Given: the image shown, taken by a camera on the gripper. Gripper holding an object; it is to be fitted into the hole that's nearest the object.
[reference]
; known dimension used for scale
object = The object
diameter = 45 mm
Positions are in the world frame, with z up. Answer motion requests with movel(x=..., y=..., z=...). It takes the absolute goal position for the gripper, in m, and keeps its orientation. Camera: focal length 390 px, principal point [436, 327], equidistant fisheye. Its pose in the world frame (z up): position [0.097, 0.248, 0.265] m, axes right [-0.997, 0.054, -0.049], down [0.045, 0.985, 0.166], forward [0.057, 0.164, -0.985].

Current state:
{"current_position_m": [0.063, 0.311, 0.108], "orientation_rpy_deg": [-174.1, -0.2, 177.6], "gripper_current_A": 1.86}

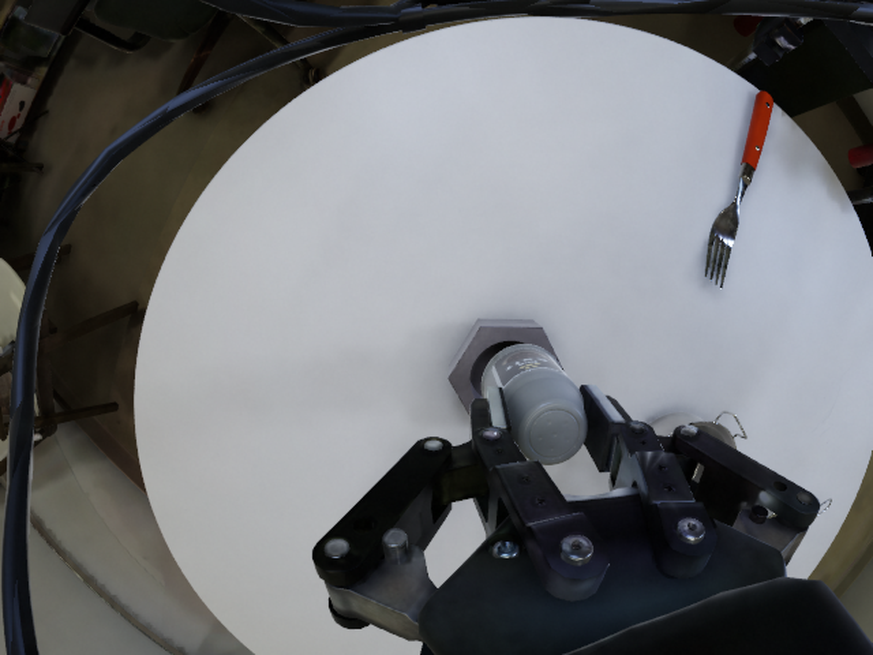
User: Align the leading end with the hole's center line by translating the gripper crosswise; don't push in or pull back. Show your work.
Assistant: Now at [0.063, 0.311, 0.108]
Move by [0.003, 0.007, 0.000]
x: 0.063 + 0.003 = 0.066
y: 0.311 + 0.007 = 0.318
z: 0.108 + 0.000 = 0.108
=> movel(x=0.066, y=0.318, z=0.108)
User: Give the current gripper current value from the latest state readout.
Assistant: 1.86 A
